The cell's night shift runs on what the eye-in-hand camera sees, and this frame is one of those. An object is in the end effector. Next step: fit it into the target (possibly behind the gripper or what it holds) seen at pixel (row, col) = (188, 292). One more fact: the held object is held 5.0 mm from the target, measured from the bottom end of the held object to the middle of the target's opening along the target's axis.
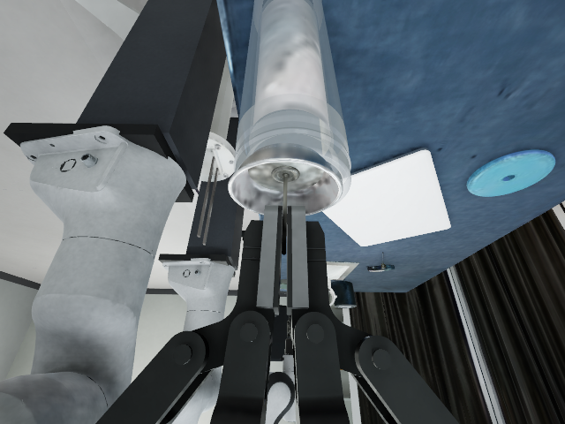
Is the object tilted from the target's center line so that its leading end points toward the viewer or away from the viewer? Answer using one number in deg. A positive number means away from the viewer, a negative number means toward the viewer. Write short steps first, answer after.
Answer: If it were straight, the object would be seen about 50° from end-on
It's seen about 54° from end-on
Its tail end leans 54 - 50 = 4° away from the viewer, so its leading end points toward the viewer
Final answer: -4
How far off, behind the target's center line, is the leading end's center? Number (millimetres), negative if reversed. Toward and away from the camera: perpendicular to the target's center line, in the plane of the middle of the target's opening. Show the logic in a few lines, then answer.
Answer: Leading end at (285, 165), target at (292, 188)
Gap along the axis ≈ 5.0 mm
Pushed straight in, it lands at (286, 156)
Its miss has a component of 32.0 px toward the viewer
Scale that way ≈ 1.26 px/mm
Offset = 32.0 / 1.26 = 25.4 mm
Final answer: -25.4
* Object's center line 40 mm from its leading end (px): (283, 252)
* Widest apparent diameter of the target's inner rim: 101 px
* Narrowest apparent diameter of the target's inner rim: 58 px
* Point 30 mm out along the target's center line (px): (292, 240)
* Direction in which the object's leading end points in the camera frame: [0.02, -0.90, 0.44]
